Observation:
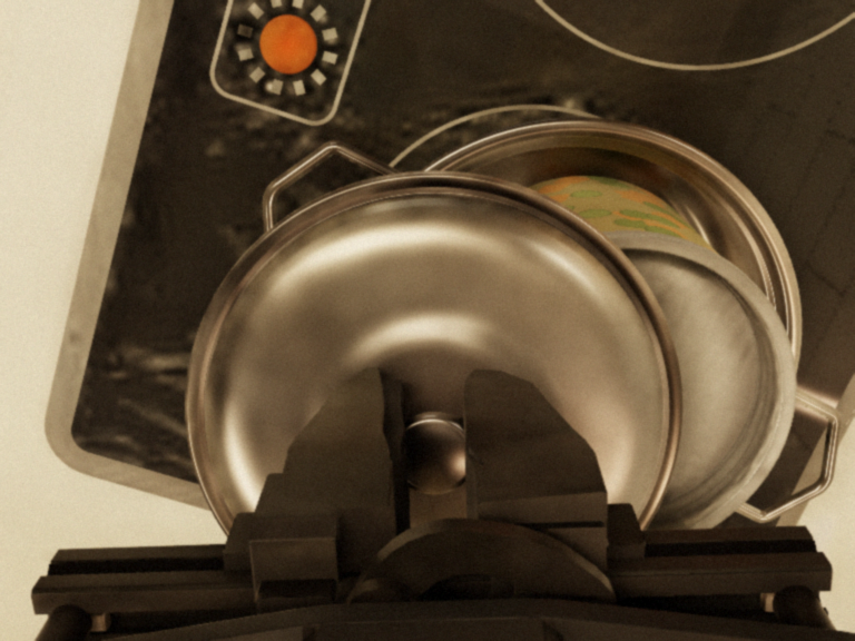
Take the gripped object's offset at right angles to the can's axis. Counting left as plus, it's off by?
33.7 mm
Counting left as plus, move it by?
-33.7 mm
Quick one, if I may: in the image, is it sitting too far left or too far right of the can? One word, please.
left
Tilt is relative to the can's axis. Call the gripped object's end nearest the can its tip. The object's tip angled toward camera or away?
away
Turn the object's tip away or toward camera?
toward
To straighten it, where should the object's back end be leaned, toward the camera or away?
It should be leaned away from the camera.
